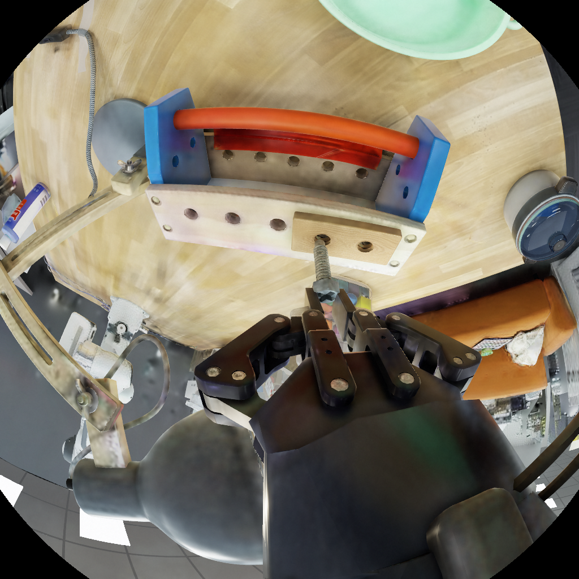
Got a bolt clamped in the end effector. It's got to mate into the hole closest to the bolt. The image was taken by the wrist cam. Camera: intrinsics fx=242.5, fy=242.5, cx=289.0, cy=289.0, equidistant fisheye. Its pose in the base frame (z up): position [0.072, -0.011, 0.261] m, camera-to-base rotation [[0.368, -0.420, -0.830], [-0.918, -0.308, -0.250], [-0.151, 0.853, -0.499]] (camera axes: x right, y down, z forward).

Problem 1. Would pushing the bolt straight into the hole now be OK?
No. Swing the bolt's rear end 10° to the left, pivoting on its leading end. Move the bolt 2.2 mm to the right. Then push it straight in.
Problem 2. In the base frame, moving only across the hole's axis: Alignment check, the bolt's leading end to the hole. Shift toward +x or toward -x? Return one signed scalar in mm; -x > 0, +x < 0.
-1.5
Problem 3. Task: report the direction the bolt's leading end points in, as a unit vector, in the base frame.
[-0.08, 0.15, -0.99]
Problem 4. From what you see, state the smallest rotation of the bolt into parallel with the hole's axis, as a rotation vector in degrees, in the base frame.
[-8, -5, 0]
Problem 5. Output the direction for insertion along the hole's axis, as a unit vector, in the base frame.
[0.00, 0.00, -1.00]
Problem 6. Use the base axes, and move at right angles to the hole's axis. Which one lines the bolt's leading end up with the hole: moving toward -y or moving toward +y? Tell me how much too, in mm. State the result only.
-y, 1.7 mm
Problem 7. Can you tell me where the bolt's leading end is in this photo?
(319, 242)
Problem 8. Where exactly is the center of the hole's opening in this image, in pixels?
(322, 240)
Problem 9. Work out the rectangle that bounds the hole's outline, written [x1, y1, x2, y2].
[314, 234, 330, 245]
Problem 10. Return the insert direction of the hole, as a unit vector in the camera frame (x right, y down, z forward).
[0.15, -0.85, 0.50]
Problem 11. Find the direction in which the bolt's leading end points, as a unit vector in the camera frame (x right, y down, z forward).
[-0.02, -0.85, 0.52]
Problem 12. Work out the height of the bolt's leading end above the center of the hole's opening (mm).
2.4 mm
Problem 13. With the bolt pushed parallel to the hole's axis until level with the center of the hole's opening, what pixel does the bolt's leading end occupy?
(319, 240)
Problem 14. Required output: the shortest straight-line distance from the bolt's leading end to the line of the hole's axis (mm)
2.3 mm
